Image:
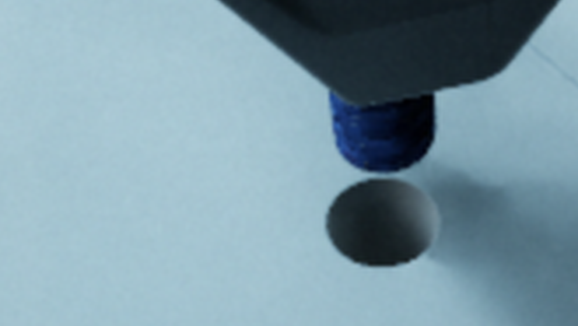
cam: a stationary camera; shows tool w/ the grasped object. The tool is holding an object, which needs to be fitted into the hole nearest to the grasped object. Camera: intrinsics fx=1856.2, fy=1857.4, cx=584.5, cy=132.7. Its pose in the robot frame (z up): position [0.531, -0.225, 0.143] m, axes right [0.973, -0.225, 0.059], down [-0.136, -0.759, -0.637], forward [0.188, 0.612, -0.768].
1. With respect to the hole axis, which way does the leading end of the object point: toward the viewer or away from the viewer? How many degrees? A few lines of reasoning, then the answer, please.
If it were straight, the object would be seen about 40° from end-on
It's seen about 32° from end-on
Its top leans 40 - 32 = 8° toward the viewer, so its leading end points away from the viewer
Final answer: Away, 8 deg
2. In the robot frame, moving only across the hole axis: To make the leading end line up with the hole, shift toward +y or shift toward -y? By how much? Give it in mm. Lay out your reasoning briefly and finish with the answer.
Move to the right ≈ -0.4 mm, along [0.99, -0.13, 0.00]
Move away from the viewer ≈ -4.1 mm, along [0.13, 0.99, 0.00]
y: -0.4 × -0.13 + -4.1 × 0.99 = -4.0 mm
Final answer: -y, 4.0 mm
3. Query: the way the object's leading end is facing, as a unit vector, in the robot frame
[0.04, 0.13, -0.99]
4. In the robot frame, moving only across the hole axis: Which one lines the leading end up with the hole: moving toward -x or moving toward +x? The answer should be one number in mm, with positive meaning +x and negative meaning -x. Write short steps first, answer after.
Move to the right ≈ -0.4 mm, along [0.99, -0.13, 0.00]
Move away from the viewer ≈ -4.1 mm, along [0.13, 0.99, 0.00]
x: -0.4 × 0.99 + -4.1 × 0.13 = -0.9 mm
Final answer: -0.9
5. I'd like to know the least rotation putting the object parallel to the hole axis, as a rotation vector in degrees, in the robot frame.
[-7, 2, 0]
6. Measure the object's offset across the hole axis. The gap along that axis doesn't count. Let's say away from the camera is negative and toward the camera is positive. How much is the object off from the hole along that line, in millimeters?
-4.1 mm
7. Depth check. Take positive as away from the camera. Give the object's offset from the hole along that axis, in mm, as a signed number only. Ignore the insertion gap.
+4.1
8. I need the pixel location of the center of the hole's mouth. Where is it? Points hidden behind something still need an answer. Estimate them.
[382, 220]
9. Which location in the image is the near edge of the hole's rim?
[384, 266]
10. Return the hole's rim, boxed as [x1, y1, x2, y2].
[328, 178, 437, 265]
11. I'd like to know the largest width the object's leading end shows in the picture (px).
104 px
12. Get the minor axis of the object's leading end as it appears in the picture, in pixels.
87 px
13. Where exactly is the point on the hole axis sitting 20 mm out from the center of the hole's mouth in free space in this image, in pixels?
[376, 57]
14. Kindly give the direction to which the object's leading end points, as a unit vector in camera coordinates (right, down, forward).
[-0.05, 0.53, 0.85]
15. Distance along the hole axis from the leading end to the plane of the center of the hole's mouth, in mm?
6.6 mm
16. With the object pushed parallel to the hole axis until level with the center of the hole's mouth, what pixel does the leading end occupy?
[386, 181]
